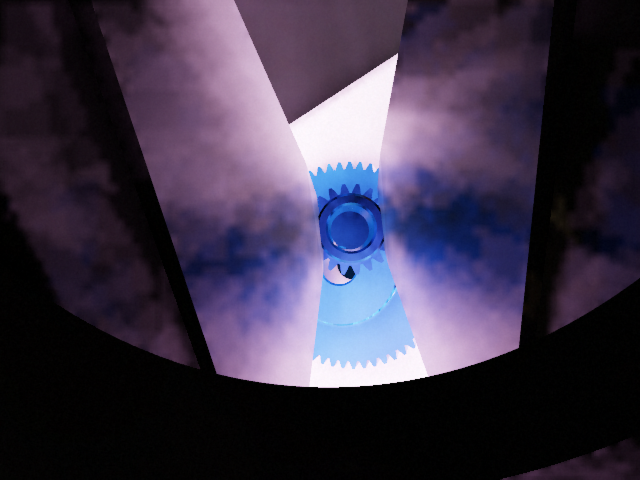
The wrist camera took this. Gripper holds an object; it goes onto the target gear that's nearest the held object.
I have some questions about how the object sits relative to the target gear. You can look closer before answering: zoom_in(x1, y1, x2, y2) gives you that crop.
zoom_in(160, 30, 540, 410)
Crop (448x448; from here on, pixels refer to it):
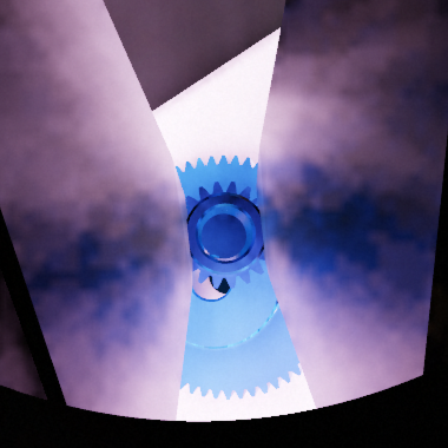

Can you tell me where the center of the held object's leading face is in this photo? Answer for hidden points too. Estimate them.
(223, 236)

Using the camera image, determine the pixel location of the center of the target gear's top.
(210, 278)

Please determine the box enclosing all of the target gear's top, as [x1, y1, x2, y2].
[144, 207, 281, 348]

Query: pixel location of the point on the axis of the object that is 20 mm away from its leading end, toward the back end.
(225, 233)

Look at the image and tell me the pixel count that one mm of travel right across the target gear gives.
4.2

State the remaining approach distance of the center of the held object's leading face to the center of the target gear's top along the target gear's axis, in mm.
Can't tell exactly from nearly end-on: about 0 to 8 mm. A look from the side would settle it.

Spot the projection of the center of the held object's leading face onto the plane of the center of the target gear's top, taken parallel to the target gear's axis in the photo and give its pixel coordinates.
(227, 237)

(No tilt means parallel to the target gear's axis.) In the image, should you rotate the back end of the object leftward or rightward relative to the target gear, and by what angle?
Leftward, 11.8°

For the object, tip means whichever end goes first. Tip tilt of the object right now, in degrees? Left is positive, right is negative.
+11.8°

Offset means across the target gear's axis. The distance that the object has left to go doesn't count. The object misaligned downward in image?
No

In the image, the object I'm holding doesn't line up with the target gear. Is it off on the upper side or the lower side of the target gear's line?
upper
